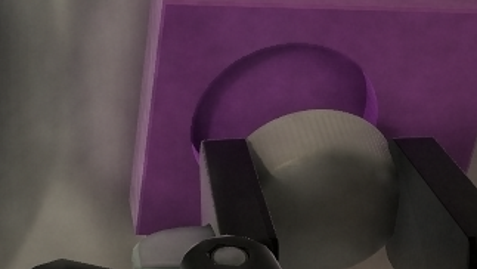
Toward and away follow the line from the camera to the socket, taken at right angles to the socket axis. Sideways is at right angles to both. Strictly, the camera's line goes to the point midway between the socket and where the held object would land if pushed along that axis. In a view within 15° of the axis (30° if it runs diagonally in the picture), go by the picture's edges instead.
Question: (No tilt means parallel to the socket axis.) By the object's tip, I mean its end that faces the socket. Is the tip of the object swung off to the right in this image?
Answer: Yes.

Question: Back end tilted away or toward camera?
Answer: away

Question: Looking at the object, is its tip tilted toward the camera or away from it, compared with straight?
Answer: toward

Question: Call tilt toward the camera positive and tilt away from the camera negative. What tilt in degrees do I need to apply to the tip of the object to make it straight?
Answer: -3°

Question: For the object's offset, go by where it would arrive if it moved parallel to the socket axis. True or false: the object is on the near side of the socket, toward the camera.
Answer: False
